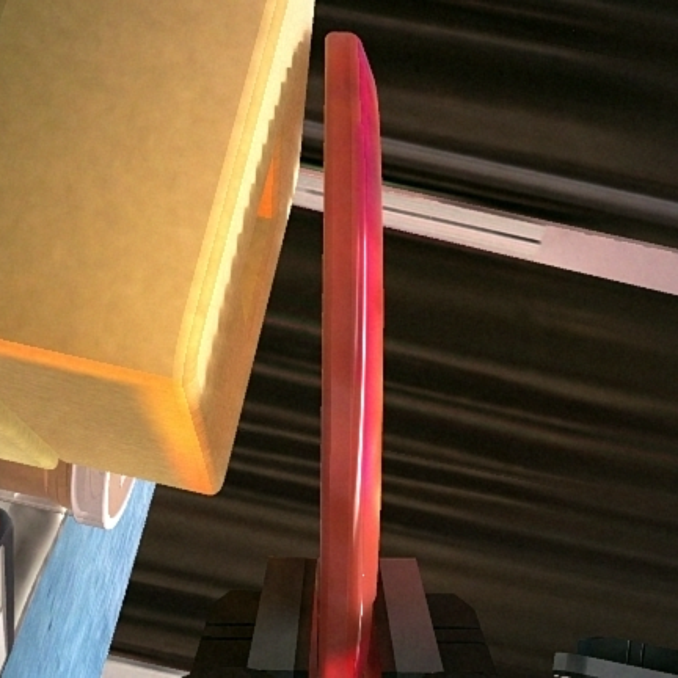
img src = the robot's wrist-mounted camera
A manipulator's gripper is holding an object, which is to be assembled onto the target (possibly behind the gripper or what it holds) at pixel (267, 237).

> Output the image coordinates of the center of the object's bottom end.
(321, 366)

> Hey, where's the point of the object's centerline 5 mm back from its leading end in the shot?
(354, 366)

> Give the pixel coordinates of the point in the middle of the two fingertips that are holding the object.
(341, 646)

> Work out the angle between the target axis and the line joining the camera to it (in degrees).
86

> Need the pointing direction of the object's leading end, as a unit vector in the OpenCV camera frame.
[-1.00, -0.01, 0.01]

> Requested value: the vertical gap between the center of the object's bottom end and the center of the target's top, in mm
12.0

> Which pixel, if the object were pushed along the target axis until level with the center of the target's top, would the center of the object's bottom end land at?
(244, 349)

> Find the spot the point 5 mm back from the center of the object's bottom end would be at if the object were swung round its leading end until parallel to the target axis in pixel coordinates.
(354, 373)

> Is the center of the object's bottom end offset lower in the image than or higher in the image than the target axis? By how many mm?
17.3 mm lower

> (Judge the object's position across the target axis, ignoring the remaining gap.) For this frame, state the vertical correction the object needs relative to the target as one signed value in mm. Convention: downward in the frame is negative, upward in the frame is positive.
+17.3 mm

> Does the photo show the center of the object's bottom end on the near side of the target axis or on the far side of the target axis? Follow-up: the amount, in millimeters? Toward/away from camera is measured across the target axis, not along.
Unclear from this view: somewhere between 3.0 mm to the near side and 10.0 mm to the far side. I'd look again from closer, or from another side.

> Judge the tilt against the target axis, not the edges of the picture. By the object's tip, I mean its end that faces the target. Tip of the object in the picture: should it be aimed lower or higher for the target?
higher

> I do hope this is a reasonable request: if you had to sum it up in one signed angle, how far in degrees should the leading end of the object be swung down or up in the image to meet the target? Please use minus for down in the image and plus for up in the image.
+11°

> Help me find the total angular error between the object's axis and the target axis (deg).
11
